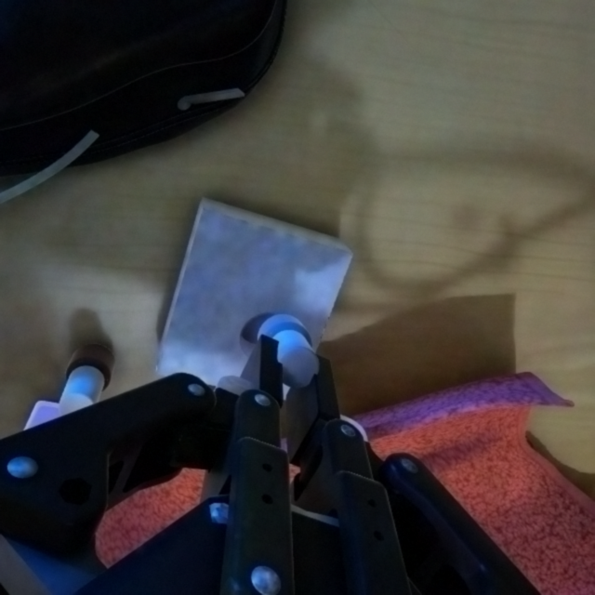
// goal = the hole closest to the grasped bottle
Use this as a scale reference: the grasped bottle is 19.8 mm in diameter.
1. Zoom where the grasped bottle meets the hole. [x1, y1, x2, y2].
[180, 240, 390, 450]
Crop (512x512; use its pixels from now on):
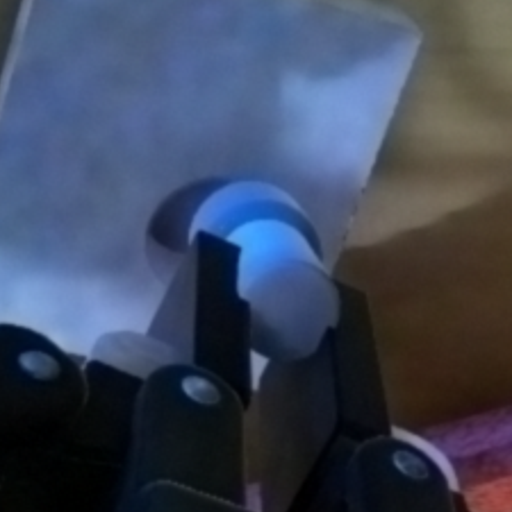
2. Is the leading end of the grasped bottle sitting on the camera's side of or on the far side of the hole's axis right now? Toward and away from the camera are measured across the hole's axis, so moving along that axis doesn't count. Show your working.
Leading end at x=247, y=238, hole at x=213, y=240
Gap along the axis ≈ 23.9 mm
Pushed straight in, it lands at x=227, y=182
Its miss has a component of 50.3 px towards the camera
Scale that way ≈ 4.88 px/mm
Offset = 50.3 / 4.88 = 10.3 mm
Final answer: camera's side
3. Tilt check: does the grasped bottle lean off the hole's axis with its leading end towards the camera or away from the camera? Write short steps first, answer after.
Leading end at x=247, y=238
30 mm back along its center line: x=275, y=287
If it were straight, that would be at x=280, y=326
The difference has a component of 36.3 px towards the camera
At about 6.03 px/mm, that's 36.3 / 6.03 = 6.0 mm
Its rear end leans asin(6.0 / 30) = 12° that way, so its leading end points away from the camera
Final answer: away
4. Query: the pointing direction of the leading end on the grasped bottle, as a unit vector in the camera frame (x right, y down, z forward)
[-0.16, -0.16, 0.97]
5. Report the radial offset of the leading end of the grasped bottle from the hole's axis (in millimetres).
11.8 mm
